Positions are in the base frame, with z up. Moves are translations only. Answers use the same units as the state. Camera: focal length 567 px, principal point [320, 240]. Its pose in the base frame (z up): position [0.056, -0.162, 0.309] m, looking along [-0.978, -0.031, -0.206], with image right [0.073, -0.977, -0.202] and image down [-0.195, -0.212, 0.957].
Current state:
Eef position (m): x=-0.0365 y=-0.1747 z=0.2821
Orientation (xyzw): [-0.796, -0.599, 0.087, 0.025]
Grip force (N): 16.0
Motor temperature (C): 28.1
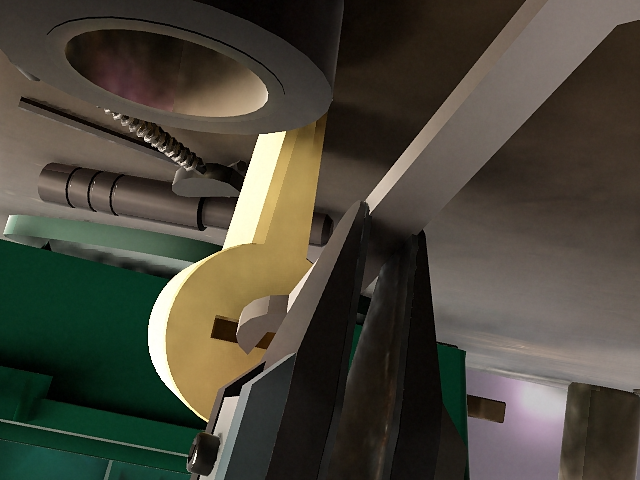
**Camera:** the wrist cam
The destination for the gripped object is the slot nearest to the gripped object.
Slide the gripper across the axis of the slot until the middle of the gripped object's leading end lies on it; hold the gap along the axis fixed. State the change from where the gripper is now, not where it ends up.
x=0.0008 y=0.0025 z=-0.0032
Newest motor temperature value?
28.1 C
